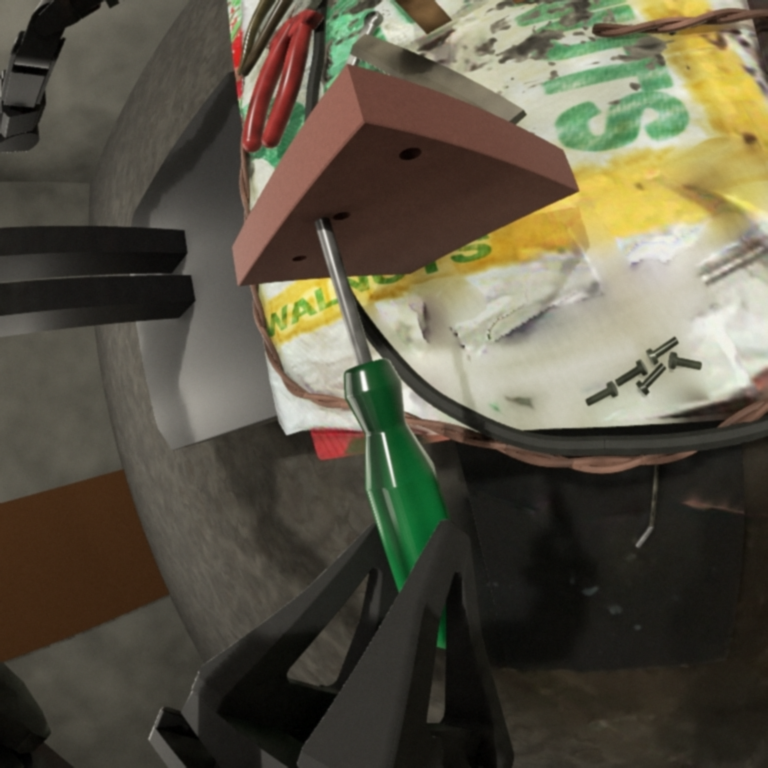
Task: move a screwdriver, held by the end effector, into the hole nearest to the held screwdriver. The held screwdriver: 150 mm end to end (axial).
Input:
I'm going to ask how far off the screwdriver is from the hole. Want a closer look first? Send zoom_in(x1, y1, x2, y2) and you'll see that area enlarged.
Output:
zoom_in(240, 180, 380, 320)
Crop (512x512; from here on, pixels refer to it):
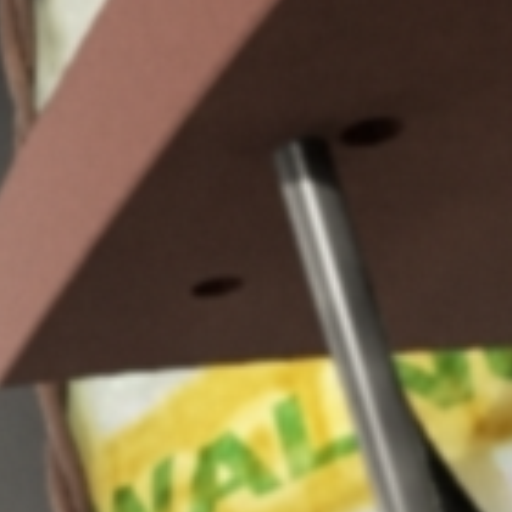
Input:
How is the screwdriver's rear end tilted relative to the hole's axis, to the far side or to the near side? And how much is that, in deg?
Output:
near side, 1°
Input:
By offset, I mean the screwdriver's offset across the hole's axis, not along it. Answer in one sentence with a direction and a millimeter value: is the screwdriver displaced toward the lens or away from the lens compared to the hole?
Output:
It is displaced 1.6 mm toward the lens.
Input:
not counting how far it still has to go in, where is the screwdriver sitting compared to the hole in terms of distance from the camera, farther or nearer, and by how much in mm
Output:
nearer, 1.6 mm
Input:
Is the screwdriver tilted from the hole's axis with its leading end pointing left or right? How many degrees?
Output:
left, 4°
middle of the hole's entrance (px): (371, 132)
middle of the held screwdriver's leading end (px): (299, 146)
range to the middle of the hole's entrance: 13.0 cm
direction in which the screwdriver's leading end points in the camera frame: [-0.29, -0.96, -0.02]
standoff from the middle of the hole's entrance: 0.5 mm
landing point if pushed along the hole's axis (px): (298, 141)
